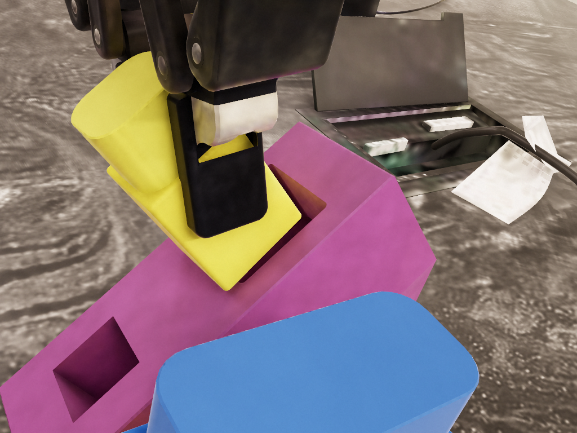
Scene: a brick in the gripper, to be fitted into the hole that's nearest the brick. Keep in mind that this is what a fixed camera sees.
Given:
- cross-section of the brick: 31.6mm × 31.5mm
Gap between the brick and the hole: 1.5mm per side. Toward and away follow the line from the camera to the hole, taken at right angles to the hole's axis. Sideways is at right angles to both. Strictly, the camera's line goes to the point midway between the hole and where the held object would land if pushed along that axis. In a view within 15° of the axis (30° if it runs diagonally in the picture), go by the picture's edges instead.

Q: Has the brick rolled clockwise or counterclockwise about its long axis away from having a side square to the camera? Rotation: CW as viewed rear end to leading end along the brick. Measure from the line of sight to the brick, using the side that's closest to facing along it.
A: counterclockwise
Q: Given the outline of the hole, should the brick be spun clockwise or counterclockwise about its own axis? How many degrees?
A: clockwise, 4°
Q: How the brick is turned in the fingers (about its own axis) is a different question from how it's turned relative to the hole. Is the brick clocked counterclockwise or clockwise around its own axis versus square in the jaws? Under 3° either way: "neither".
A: neither
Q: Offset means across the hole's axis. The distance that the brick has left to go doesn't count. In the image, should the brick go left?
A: No
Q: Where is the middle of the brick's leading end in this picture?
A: (238, 232)
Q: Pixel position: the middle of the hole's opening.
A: (257, 219)
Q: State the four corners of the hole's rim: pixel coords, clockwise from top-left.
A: (192, 231), (270, 162), (328, 204), (241, 285)
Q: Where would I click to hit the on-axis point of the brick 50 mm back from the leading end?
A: (141, 115)
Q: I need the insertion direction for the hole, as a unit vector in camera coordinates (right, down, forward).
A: [0.44, 0.61, 0.66]
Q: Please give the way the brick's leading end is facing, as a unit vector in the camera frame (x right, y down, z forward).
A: [0.45, 0.62, 0.65]
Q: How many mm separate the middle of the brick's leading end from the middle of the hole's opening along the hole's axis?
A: 2 mm
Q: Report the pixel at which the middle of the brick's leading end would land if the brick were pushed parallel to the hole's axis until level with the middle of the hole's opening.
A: (241, 236)
